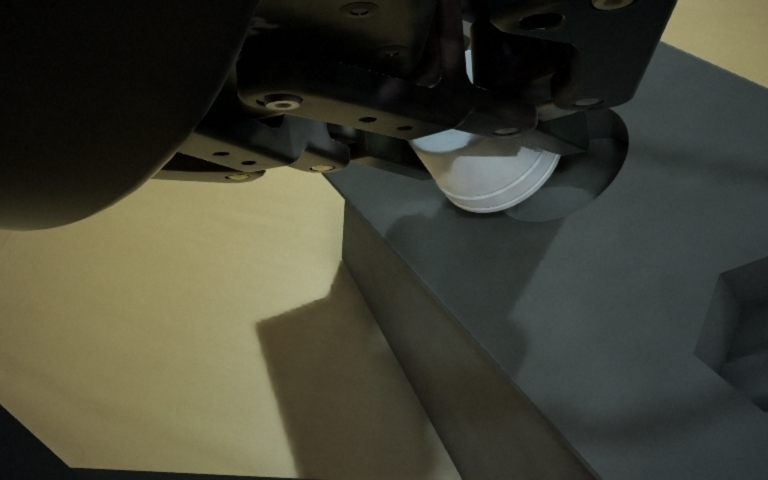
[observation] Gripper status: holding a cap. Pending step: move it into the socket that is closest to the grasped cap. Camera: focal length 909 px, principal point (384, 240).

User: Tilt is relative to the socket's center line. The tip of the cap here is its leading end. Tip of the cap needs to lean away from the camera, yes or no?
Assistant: No
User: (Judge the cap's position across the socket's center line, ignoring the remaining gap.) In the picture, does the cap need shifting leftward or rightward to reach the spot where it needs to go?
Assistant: It needs shifting rightward.
